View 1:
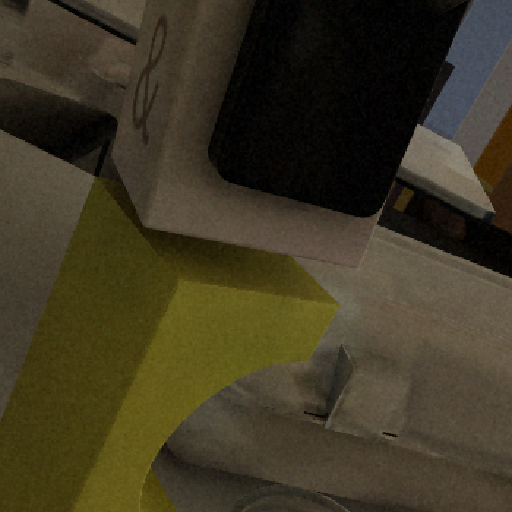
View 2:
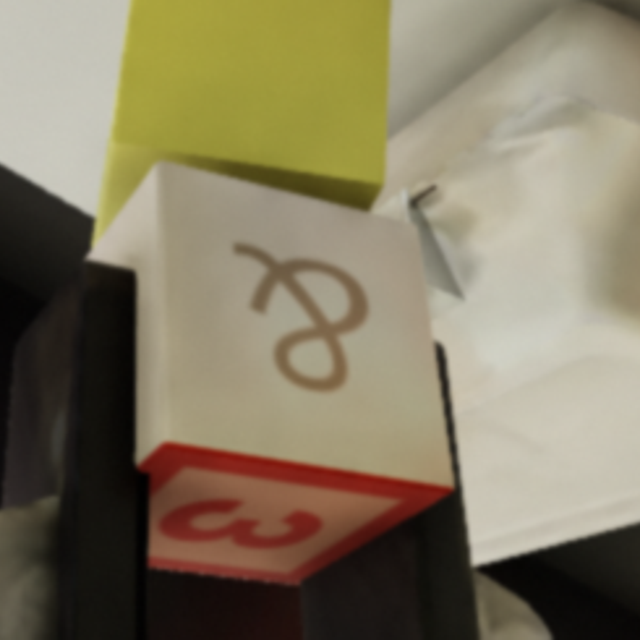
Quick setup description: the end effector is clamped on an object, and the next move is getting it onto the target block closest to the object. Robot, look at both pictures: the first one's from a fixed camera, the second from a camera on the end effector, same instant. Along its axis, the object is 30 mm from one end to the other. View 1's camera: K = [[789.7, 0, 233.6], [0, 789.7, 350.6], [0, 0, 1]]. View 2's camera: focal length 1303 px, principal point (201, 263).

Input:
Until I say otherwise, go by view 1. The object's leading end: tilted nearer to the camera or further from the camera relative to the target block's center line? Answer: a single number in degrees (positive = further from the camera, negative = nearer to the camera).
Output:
-1
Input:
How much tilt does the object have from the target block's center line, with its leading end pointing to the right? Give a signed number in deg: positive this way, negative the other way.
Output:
9
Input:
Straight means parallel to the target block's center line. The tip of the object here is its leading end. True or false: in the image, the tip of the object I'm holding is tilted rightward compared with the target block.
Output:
True
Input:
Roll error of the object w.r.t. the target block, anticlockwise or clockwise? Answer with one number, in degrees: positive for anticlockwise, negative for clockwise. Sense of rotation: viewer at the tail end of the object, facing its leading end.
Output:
-17
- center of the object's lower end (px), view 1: (227, 210)
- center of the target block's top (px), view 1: (217, 240)
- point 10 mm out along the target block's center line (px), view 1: (247, 177)
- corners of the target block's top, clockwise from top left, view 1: (92, 173), (246, 211), (343, 307), (178, 280)
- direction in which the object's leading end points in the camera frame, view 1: [-0.28, 0.87, 0.41]
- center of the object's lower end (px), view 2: (228, 262)
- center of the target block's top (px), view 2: (226, 227)
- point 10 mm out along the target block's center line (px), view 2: (218, 309)
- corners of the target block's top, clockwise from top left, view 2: (108, 140), (388, 184), (322, 299), (87, 264)
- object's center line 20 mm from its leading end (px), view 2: (236, 430)
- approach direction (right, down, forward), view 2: [0.09, -0.89, 0.45]
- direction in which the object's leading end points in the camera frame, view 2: [-0.03, -0.85, 0.52]
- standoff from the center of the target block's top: 4.4 mm
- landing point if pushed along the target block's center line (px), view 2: (231, 227)
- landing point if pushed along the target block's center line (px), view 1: (214, 238)
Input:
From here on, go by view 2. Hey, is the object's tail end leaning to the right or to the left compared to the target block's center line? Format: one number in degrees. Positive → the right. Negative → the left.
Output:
7
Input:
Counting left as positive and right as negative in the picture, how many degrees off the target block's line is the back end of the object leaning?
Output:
-7°
